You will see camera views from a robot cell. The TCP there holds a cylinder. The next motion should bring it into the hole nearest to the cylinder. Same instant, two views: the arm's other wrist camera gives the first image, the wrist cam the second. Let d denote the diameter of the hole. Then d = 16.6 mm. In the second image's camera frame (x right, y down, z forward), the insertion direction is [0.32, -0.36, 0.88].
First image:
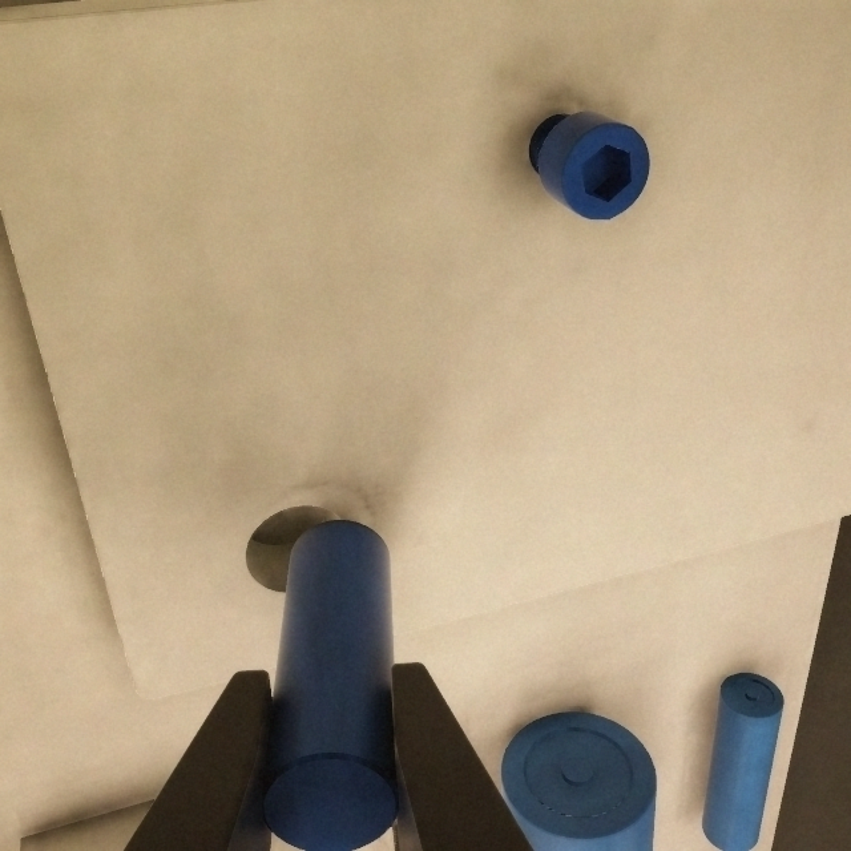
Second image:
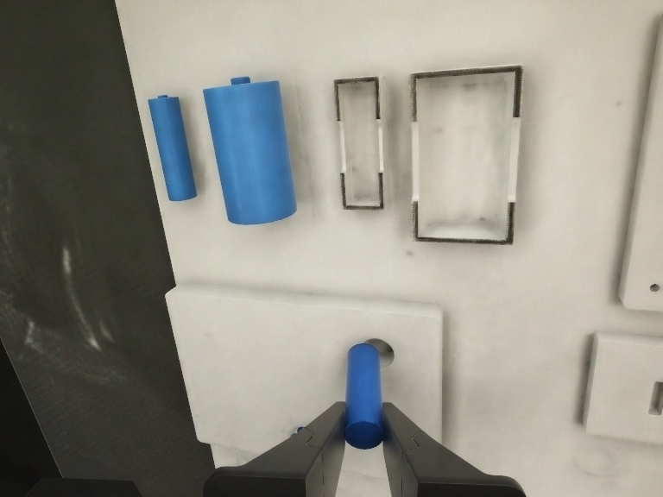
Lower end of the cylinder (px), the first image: (340, 560)
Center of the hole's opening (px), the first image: (298, 550)
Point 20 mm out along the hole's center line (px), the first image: (327, 630)
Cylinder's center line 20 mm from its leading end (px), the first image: (337, 641)
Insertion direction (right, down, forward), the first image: [-0.31, -0.47, 0.82]
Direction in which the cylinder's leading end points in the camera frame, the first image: [-0.05, -0.44, 0.89]
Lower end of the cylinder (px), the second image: (363, 356)
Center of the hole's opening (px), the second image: (377, 353)
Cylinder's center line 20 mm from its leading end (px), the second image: (363, 384)
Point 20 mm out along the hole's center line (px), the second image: (366, 378)
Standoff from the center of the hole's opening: 4.3 mm
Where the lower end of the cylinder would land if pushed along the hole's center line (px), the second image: (365, 351)
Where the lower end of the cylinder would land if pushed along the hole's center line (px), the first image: (334, 545)
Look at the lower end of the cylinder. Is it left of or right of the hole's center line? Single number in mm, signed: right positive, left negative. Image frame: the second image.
-5.6
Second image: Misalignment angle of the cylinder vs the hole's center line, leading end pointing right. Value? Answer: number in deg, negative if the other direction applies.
-15.3
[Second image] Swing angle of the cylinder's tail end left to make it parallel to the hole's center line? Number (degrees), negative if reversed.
15.3
